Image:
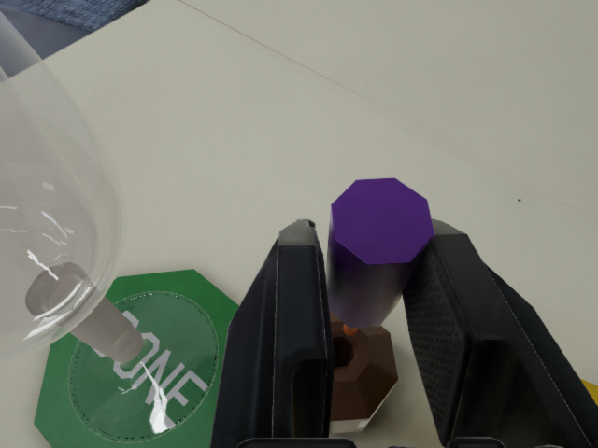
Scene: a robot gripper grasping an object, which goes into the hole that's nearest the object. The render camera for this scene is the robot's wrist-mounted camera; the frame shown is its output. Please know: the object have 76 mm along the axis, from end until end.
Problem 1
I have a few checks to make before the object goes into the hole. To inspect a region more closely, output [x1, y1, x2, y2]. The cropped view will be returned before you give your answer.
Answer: [310, 290, 410, 390]
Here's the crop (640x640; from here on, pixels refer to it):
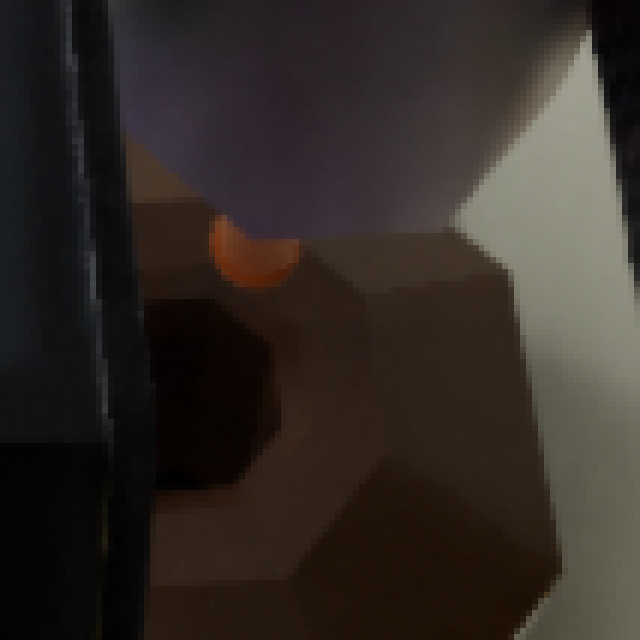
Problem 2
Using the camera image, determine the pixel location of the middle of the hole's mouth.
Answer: [183, 385]
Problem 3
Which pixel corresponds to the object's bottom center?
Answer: [252, 255]
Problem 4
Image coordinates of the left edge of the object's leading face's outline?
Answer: [211, 247]
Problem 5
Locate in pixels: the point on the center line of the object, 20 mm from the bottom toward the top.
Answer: [286, 139]
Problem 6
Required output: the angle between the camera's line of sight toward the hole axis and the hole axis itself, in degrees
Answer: 17
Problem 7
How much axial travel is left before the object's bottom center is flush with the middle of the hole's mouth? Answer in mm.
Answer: 17.6 mm
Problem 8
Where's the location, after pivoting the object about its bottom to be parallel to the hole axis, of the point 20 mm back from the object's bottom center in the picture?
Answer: [277, 111]
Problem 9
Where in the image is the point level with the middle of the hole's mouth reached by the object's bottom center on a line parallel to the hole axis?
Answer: [234, 357]
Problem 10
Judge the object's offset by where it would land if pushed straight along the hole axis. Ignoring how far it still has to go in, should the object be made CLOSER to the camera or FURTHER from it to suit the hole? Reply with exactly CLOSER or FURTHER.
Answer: CLOSER
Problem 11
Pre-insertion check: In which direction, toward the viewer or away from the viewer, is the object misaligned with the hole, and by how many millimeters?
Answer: Away from the viewer, 2.2 mm
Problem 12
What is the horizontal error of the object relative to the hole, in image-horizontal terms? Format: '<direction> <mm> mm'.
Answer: right 2.6 mm
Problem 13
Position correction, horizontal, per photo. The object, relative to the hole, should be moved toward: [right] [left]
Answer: Left
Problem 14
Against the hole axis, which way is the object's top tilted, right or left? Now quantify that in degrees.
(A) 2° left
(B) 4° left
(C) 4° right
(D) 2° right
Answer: D
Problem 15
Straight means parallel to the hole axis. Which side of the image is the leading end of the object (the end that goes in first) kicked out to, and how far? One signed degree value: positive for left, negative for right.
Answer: 2°
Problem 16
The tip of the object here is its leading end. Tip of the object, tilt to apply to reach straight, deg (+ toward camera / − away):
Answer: 4°
